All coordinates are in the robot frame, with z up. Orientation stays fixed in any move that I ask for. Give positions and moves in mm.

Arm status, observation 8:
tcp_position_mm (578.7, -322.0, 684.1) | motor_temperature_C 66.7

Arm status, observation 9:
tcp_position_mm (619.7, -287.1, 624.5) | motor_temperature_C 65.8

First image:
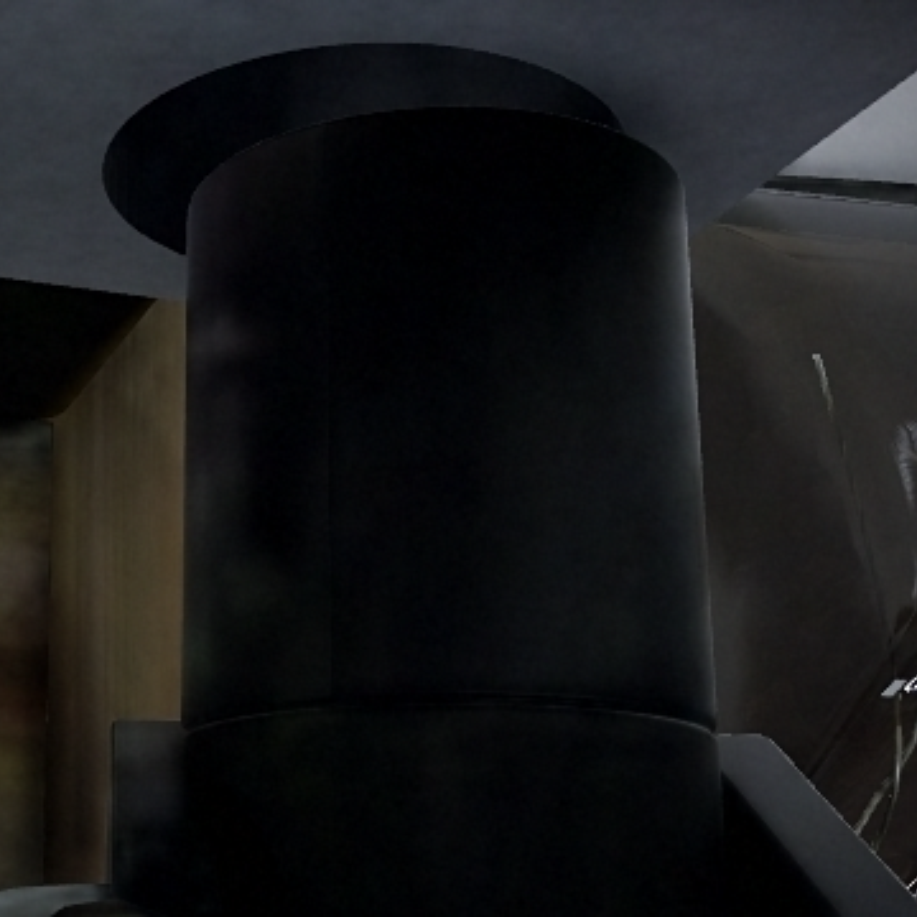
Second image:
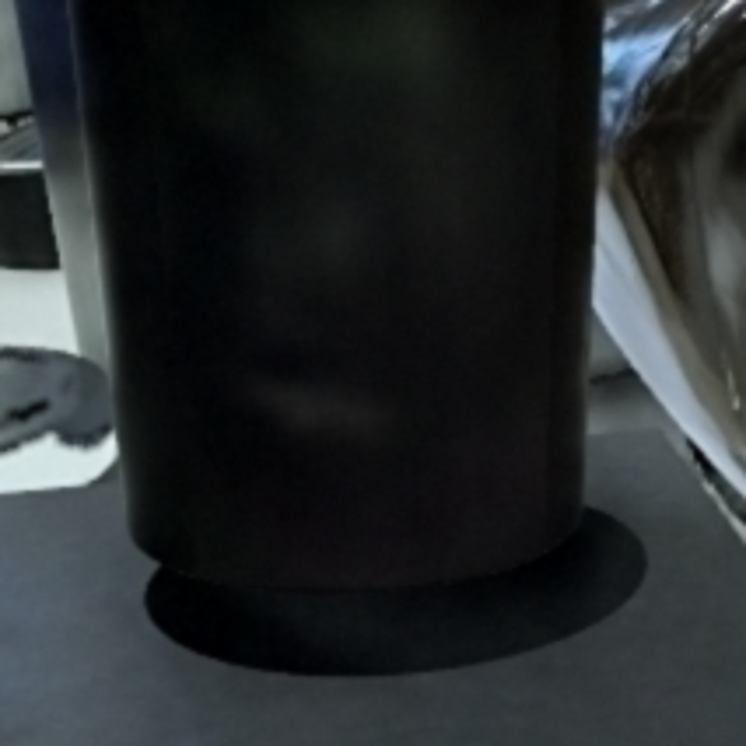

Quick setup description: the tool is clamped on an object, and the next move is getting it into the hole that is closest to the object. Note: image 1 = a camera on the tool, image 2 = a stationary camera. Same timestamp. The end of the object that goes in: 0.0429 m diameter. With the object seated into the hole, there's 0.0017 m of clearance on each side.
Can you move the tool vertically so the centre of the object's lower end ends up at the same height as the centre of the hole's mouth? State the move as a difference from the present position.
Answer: (0.0, 0.0, -3.9)
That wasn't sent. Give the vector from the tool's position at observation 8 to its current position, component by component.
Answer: (41.0, 34.9, -59.6)
